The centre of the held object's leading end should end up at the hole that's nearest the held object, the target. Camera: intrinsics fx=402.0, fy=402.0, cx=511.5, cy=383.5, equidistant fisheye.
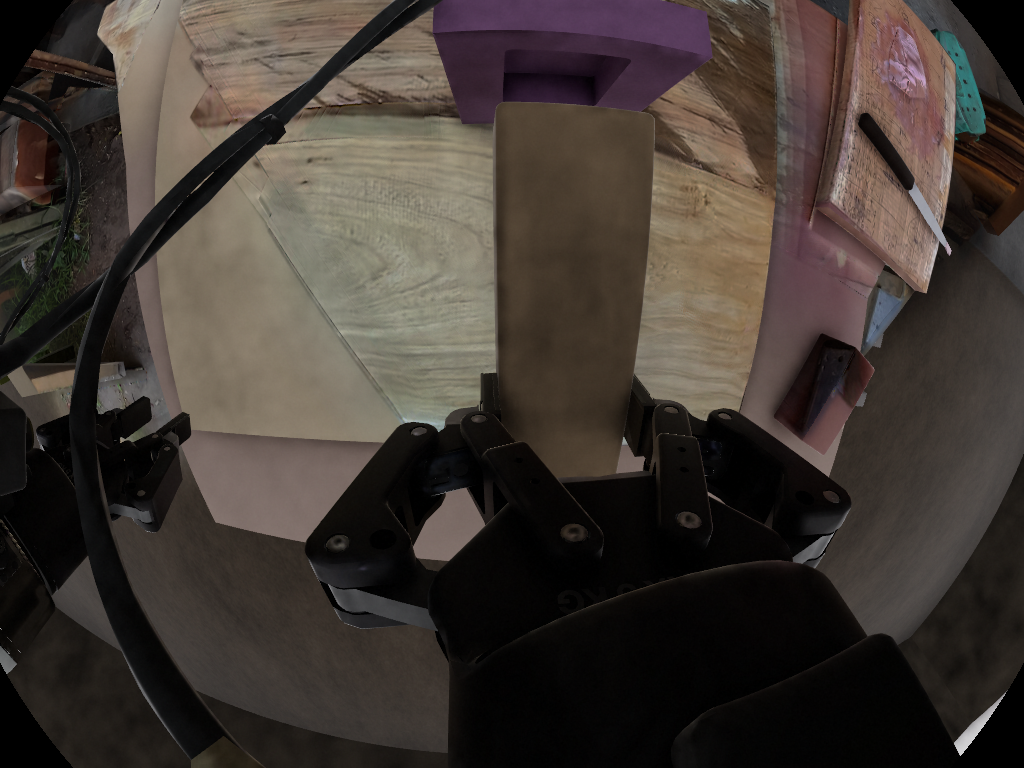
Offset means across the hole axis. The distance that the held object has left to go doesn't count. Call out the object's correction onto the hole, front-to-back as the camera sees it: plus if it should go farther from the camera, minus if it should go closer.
+34 mm

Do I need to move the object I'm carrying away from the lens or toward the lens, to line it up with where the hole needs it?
I need to move it away from the lens.

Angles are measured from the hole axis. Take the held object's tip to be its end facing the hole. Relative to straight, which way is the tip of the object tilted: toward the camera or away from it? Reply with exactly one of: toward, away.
toward

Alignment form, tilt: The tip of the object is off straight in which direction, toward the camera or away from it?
The tip is off straight by 7° toward the camera.

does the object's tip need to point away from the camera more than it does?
yes
